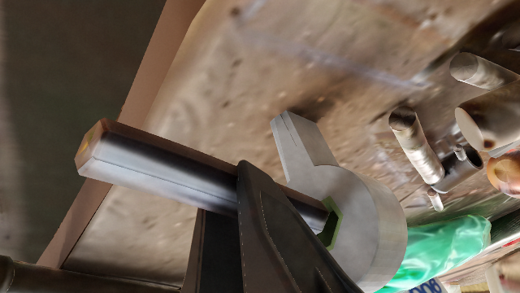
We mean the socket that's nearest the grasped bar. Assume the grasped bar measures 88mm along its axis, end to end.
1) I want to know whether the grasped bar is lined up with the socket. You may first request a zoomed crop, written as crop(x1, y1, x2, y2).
crop(200, 103, 390, 293)
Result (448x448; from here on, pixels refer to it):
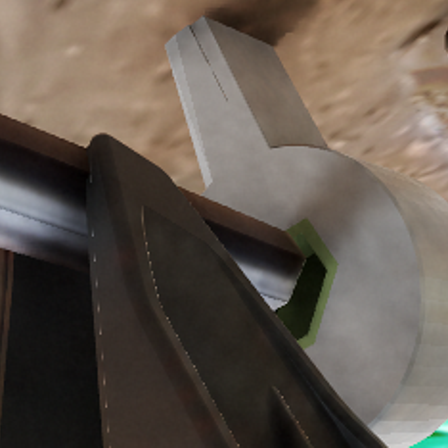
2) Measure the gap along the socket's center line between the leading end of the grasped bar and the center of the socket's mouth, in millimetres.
2
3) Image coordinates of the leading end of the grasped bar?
(274, 279)
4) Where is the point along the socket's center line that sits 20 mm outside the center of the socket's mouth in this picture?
(200, 285)
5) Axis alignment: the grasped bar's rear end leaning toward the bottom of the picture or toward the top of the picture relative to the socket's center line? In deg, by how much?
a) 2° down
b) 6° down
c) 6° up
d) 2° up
c
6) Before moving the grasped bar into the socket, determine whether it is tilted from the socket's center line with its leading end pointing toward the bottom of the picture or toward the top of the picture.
Down
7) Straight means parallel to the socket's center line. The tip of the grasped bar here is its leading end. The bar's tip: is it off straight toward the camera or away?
Toward, by 3°.
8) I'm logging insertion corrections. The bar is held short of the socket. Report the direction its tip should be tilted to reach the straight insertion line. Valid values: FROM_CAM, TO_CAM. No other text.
FROM_CAM
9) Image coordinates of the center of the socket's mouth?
(280, 296)
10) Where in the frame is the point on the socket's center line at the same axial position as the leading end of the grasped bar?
(272, 295)
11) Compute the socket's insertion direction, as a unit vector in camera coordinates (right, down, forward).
[0.66, 0.21, 0.73]
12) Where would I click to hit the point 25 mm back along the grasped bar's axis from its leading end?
(165, 242)
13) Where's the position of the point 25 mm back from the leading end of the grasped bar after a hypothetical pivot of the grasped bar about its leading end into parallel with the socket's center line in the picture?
(169, 262)
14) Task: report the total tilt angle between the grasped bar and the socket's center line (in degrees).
7
